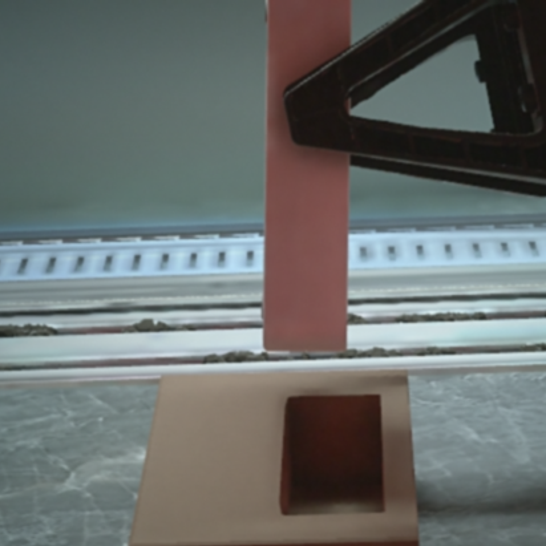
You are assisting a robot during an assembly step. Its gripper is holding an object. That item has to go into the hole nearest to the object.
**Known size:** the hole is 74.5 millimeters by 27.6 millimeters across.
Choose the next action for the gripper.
Tilt the object's top 3 deg to the left and 23 deg nearer to the camera, pivoting on its bottom. Shift the object 6.1 mm to the right and 13.3 mm nearer to the camera. Then push it straight in.
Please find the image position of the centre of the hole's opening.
[332, 451]
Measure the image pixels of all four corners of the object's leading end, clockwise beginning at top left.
[262, 351], [270, 350], [346, 351], [346, 353]
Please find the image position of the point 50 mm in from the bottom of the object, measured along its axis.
[309, 170]
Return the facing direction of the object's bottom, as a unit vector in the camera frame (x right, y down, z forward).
[-0.01, 1.00, 0.00]
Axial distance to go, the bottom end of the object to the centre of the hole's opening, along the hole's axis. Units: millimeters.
24.3 mm
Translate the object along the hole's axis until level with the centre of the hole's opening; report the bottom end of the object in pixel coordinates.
[309, 431]
